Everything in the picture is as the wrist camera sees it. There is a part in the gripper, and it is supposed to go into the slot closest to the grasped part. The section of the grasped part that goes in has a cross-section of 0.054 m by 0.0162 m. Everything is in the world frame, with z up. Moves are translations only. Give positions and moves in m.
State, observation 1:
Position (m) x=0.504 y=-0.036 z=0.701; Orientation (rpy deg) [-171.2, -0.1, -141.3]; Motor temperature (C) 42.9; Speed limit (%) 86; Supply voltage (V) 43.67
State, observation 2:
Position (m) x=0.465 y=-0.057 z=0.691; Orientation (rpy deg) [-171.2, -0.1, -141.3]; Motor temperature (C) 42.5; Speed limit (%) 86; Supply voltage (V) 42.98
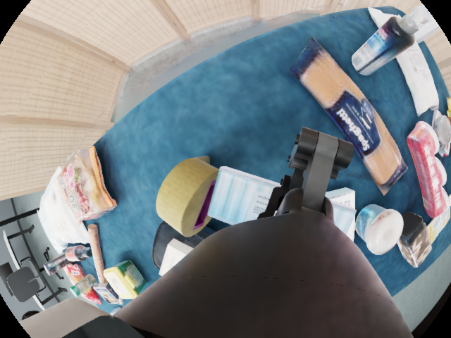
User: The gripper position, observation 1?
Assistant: x=0.504 y=-0.036 z=0.701

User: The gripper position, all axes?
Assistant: x=0.465 y=-0.057 z=0.691

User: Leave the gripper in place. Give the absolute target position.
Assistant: x=0.465 y=-0.057 z=0.691
